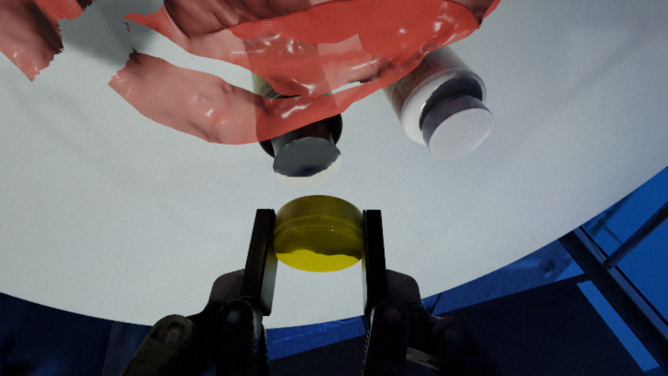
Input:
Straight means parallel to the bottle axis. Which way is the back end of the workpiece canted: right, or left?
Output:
It's canted left.
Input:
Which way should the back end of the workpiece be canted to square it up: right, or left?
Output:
It should be canted right.
